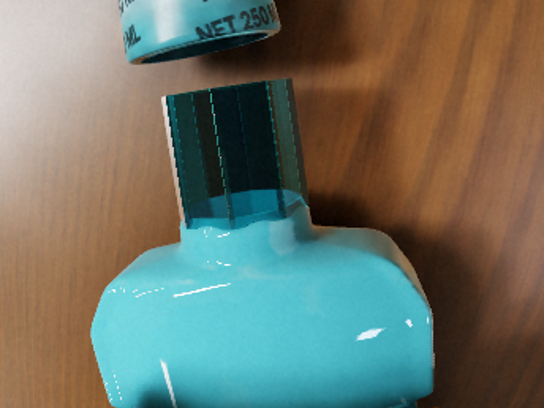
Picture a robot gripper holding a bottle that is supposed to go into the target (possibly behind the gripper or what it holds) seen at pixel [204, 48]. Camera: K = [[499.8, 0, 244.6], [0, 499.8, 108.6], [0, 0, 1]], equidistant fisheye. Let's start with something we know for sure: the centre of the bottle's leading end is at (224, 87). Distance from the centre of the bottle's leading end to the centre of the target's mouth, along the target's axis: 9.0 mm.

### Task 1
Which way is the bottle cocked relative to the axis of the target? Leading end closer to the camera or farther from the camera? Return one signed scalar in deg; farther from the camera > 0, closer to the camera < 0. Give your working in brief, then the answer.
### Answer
If it were straight, the bottle would be seen about 89° from end-on
It's seen about 89° from end-on
Its back end leans 89 - 89 = 0°
=> 0
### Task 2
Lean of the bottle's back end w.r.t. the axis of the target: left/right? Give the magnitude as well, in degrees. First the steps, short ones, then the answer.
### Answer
Leading end at (224, 87)
50 mm back along its center line: (259, 314)
If it were straight, that would be at (275, 310)
The difference has a component of 16.1 px left
At about 4.55 px/mm, that's 16.1 / 4.55 = 3.5 mm
Its back end leans asin(3.5 / 50) = 4° that way, so its leading end points right
=> 4 deg left
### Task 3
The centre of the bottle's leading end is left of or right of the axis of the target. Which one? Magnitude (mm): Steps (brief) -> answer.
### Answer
Leading end at (224, 87), target at (204, 48)
Gap along the axis ≈ 9.0 mm
Pushed straight in, it lands at (215, 44)
Its miss has a component of 11.2 px right
Scale that way ≈ 4.83 px/mm
Offset = 11.2 / 4.83 = 2.3 mm
=> 2.3 mm right
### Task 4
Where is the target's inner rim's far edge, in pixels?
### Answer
(206, 53)
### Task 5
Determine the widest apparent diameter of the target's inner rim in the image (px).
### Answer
131
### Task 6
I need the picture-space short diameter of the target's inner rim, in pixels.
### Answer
13
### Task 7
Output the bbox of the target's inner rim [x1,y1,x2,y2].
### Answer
[140, 32, 268, 62]
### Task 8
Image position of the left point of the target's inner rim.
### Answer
(141, 62)
